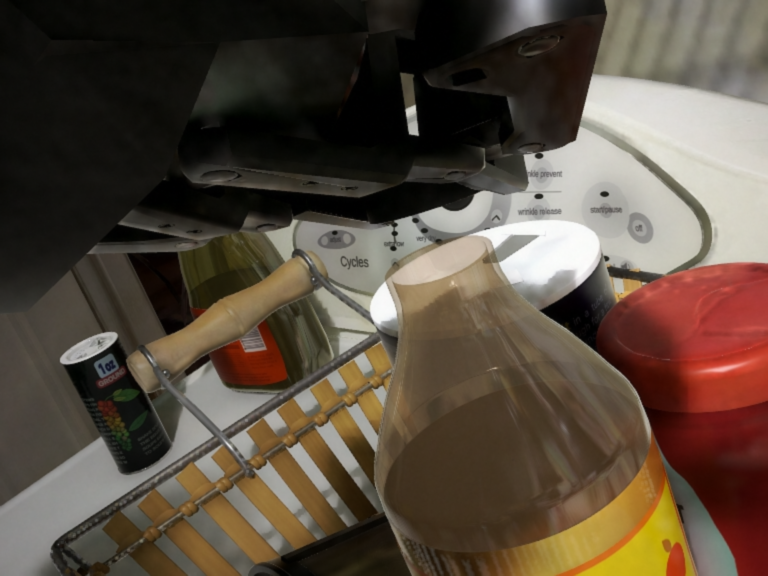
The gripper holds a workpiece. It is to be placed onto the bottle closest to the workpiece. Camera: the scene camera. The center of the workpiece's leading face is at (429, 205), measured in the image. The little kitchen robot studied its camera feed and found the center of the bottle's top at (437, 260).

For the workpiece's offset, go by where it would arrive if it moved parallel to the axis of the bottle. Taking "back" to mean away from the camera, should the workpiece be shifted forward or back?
forward
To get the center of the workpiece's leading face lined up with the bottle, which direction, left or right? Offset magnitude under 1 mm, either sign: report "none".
Left
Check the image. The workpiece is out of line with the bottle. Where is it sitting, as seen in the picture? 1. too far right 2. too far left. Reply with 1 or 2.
1
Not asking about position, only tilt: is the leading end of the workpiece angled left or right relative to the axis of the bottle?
Left
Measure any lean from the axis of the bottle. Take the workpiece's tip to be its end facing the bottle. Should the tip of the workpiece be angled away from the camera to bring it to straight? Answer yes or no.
yes
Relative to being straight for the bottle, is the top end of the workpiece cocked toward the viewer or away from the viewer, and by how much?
Away from the viewer, 12.1°
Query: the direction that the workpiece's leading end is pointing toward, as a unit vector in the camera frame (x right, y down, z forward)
[0.31, 0.94, 0.15]
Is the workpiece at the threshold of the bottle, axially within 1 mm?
No
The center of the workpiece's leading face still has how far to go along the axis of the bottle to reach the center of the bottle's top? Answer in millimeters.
10.0 mm
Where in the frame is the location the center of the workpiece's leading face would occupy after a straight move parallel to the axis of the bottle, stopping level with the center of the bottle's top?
(442, 242)
